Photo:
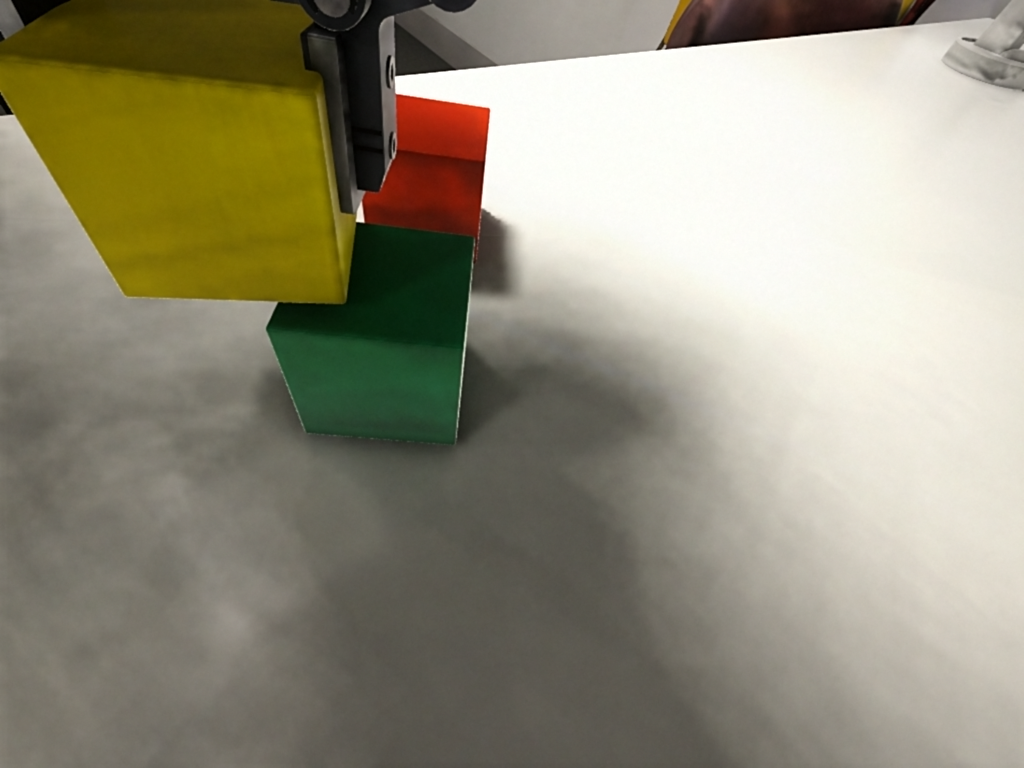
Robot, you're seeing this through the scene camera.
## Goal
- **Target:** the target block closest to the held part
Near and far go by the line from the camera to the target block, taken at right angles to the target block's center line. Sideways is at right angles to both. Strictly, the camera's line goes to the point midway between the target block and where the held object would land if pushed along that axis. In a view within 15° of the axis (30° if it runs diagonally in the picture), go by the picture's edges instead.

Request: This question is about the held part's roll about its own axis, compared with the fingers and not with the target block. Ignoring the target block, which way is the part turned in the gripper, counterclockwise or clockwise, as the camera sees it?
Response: It's turned counterclockwise in the gripper.
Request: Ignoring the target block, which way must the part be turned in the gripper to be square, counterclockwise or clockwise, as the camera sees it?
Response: It must be turned clockwise in the gripper.
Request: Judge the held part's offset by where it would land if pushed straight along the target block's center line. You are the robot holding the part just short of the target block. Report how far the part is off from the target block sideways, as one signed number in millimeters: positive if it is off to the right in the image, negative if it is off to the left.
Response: -30.1 mm
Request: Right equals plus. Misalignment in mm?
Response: -30.1 mm
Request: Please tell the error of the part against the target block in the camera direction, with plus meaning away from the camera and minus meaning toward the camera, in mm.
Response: +15.6 mm
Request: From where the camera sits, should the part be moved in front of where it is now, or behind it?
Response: in front
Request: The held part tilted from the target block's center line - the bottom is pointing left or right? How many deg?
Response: Left, 1.6 deg
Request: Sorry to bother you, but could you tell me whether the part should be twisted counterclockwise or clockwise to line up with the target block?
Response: Clockwise
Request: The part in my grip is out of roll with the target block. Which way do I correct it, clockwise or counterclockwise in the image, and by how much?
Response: Clockwise, by 8.0°.
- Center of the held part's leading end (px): (259, 242)
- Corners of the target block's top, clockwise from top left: (316, 214), (476, 234), (464, 349), (262, 329)
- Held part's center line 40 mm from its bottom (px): (212, 79)
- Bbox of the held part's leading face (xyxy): [123, 187, 359, 305]
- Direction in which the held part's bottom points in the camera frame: [-0.16, 0.63, 0.76]
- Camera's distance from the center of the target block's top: 14.3 cm
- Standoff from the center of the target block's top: 3.8 mm
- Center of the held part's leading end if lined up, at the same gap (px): (382, 264)
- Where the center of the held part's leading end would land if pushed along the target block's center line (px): (263, 253)
